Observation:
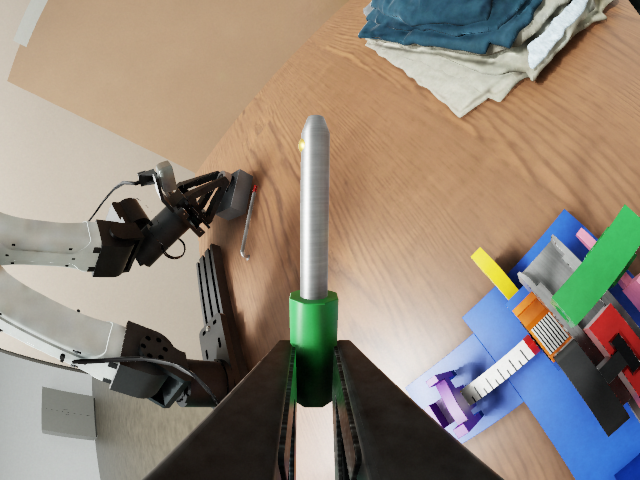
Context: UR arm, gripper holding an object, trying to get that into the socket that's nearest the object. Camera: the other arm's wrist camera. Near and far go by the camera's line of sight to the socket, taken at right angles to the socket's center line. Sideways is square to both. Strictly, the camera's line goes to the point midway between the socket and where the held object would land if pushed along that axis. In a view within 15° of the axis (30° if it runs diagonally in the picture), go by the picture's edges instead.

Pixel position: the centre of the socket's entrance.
[229, 183]
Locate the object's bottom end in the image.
[226, 180]
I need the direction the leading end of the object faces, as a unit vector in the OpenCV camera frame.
[0.64, 0.19, 0.75]
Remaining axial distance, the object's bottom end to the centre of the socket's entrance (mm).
6.5 mm
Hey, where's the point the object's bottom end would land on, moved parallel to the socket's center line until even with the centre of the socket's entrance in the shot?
[229, 182]
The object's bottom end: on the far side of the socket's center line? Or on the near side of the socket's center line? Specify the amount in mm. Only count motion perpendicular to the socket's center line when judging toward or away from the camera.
Unclear from this view: somewhere between 11.0 mm to the near side and 8.0 mm to the far side. I'd look again from closer, or from another side.
